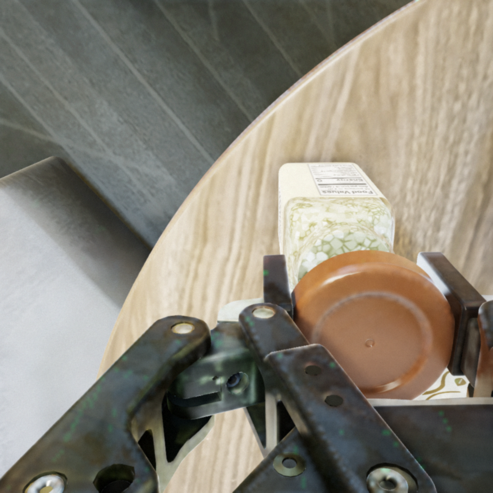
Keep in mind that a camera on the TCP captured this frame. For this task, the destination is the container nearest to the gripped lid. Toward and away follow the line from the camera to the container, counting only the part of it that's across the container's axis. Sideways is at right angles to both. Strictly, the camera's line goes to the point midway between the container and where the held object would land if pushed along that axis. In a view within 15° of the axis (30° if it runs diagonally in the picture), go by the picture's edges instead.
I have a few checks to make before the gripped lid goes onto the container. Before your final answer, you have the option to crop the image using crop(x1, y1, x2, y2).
crop(220, 220, 470, 470)
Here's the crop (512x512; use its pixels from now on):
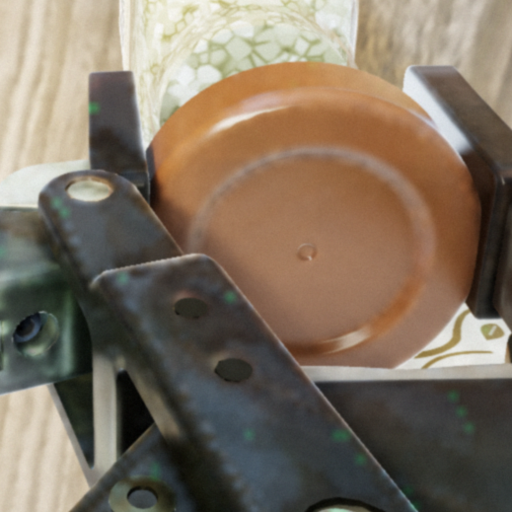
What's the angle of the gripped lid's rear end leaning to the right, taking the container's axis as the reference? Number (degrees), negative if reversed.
0
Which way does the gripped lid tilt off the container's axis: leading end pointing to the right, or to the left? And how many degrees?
0°
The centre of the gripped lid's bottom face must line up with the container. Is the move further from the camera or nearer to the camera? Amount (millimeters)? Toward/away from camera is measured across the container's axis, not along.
2 mm further
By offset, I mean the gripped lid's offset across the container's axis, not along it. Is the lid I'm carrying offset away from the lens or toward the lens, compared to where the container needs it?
It's offset toward the lens.
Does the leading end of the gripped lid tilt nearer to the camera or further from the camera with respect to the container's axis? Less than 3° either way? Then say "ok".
ok
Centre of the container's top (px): (260, 122)
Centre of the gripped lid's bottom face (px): (292, 211)
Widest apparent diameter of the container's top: 221 px
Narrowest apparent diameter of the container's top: 195 px
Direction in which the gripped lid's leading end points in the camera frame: [0.03, -0.34, 0.94]
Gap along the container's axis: 35 mm
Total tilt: 1°
